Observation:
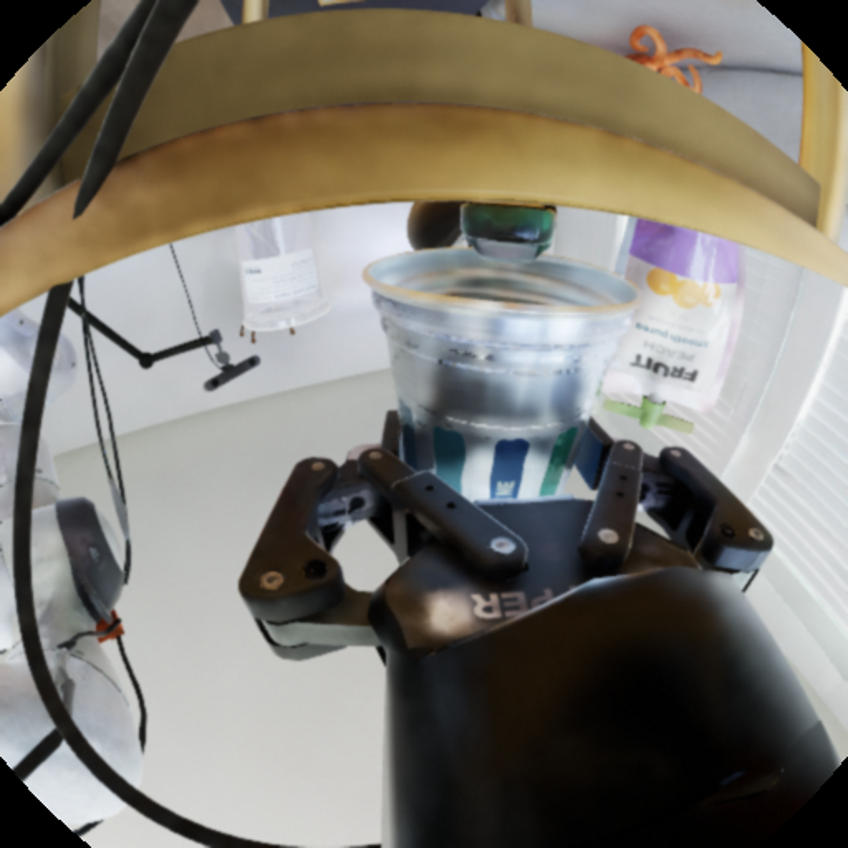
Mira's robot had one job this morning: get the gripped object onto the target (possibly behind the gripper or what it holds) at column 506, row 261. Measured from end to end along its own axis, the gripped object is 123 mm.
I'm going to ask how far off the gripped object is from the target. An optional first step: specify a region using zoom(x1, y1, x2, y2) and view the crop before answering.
zoom(280, 110, 690, 520)
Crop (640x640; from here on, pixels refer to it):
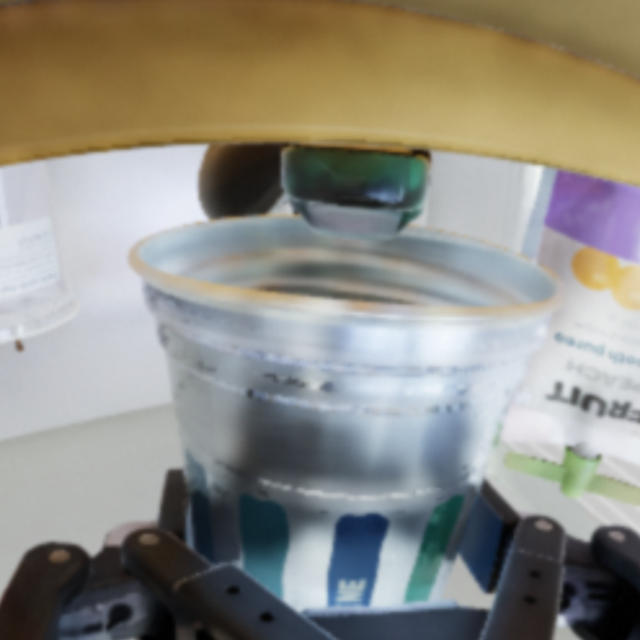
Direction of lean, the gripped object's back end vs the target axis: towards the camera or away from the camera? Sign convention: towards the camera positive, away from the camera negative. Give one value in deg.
1
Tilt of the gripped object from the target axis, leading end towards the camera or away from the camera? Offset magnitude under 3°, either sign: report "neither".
neither
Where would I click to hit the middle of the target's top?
(353, 236)
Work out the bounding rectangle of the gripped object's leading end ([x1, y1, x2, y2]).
[128, 213, 568, 309]
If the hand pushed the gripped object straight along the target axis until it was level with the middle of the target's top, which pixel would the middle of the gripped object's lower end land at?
(350, 234)
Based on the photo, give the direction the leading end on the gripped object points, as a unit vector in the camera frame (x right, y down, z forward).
[-0.01, -0.82, -0.58]
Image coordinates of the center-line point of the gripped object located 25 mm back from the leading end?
(342, 347)
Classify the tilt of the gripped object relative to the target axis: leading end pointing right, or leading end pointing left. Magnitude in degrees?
1° right
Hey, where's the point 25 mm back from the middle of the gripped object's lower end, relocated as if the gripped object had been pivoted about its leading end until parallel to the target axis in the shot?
(343, 346)
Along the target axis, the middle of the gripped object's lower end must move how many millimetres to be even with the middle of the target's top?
2.1 mm
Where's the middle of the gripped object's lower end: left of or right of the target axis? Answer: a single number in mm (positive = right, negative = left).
-0.7
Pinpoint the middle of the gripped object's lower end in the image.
(349, 243)
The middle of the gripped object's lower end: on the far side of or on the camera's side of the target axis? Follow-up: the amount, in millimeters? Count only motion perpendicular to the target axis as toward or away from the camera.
Can't tell exactly from this view: somewhere between 4.0 mm to the camera's side and 9.0 mm to the far side. A closer look or another angle would help.
